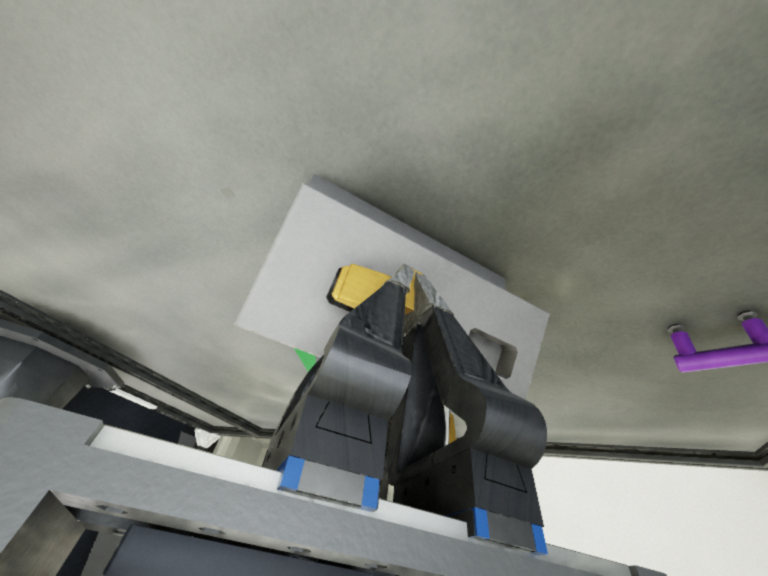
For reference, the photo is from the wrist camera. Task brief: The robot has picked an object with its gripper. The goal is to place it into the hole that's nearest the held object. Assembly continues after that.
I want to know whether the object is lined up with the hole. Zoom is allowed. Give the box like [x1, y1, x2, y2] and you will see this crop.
[300, 220, 430, 350]
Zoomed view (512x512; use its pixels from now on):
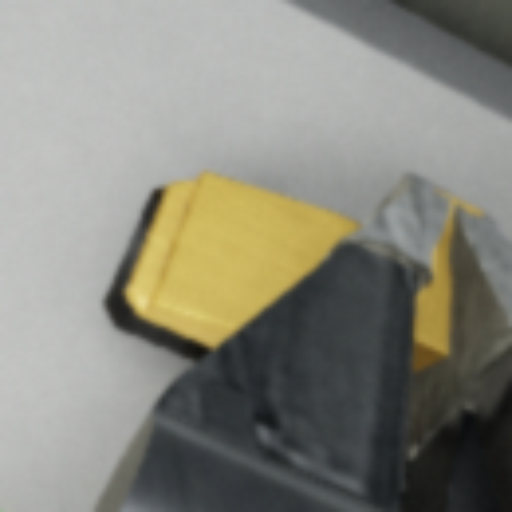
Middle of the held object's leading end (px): (274, 298)
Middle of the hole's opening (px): (255, 303)
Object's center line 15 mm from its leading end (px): (324, 251)
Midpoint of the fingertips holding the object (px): (423, 256)
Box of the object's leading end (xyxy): [117, 176, 415, 421]
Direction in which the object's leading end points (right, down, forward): [-0.39, 0.35, 0.85]
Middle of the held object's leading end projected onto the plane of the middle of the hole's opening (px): (254, 302)
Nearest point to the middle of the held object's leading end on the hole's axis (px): (274, 300)
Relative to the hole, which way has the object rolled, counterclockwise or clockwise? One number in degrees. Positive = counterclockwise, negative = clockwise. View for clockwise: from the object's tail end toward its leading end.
-0.6
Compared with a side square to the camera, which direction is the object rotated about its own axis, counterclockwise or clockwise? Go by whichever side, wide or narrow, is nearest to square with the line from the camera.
Counterclockwise
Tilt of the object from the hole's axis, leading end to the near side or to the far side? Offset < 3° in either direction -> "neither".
Near side
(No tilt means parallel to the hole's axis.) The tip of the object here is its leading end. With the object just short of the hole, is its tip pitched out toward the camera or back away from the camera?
Out toward the camera
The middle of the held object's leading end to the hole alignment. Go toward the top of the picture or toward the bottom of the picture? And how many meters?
0.000 m
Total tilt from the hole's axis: 17.1°
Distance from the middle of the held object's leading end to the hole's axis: 0.000 m
